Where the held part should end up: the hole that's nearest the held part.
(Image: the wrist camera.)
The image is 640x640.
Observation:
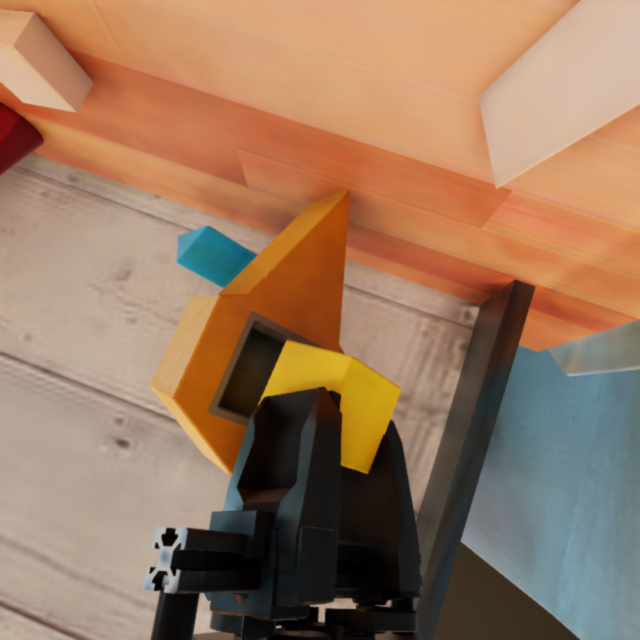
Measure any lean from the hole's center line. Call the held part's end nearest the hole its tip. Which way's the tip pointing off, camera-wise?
Toward the camera.
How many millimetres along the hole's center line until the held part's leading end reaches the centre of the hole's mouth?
17.0 mm
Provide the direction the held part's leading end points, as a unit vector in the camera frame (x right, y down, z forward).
[-0.71, -0.13, 0.69]
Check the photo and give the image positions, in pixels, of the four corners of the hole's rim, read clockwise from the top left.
(254,319), (323,354), (292,435), (216,407)
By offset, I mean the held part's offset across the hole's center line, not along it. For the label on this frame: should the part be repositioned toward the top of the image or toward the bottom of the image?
Top
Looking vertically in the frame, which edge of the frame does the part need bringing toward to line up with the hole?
The top edge
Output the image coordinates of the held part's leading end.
(296,394)
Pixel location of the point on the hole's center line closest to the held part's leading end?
(298,385)
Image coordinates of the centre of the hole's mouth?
(274,379)
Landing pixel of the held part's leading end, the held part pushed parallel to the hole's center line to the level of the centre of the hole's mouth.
(272,386)
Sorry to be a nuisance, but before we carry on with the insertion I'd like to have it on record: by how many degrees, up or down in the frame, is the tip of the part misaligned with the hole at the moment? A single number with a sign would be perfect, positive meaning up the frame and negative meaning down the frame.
+3°
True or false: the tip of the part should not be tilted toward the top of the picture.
True
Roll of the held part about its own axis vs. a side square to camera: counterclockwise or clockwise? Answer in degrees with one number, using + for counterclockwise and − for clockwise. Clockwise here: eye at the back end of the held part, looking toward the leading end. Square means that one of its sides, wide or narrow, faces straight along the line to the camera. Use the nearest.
-3
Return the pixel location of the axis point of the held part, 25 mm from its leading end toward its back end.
(352,415)
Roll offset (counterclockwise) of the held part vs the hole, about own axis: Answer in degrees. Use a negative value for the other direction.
-1
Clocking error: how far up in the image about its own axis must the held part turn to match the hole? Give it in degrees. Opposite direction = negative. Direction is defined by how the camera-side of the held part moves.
-1
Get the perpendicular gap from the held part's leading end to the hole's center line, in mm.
2.8 mm
